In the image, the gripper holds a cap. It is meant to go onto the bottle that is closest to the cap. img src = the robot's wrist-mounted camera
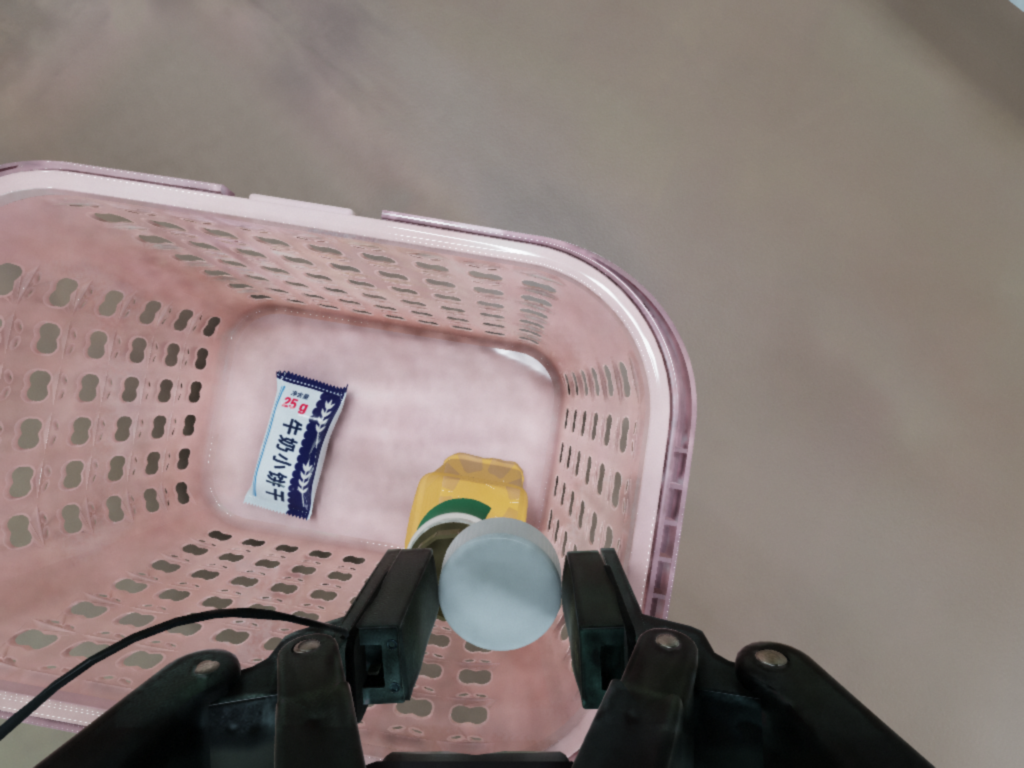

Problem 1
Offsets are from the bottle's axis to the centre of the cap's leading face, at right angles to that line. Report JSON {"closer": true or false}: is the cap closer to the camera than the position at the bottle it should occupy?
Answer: {"closer": true}
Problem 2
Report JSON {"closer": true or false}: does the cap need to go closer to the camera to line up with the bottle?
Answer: {"closer": false}
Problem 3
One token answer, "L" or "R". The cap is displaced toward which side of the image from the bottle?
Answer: R
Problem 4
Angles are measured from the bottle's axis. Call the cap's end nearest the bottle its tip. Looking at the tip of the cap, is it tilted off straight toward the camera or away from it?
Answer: Toward
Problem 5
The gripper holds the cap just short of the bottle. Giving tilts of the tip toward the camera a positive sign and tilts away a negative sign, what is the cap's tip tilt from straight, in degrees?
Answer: +8.2°
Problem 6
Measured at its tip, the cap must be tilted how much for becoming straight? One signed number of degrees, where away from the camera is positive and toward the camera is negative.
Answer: +8.2°
